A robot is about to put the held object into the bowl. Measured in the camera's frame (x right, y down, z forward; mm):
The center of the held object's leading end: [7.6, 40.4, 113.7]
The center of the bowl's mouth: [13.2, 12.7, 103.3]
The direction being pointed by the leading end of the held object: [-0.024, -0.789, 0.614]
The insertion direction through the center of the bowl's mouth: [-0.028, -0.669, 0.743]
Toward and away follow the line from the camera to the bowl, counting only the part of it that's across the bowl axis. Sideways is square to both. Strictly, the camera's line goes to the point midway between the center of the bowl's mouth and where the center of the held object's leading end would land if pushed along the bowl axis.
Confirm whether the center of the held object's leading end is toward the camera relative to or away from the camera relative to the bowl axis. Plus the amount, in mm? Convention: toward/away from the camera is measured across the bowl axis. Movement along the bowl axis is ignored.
26.5 mm away
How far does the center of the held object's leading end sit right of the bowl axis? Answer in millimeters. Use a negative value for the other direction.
-9.4
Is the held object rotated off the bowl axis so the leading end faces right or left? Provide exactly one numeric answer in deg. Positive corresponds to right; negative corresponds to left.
+2
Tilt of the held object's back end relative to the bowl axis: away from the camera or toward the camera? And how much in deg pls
10° away
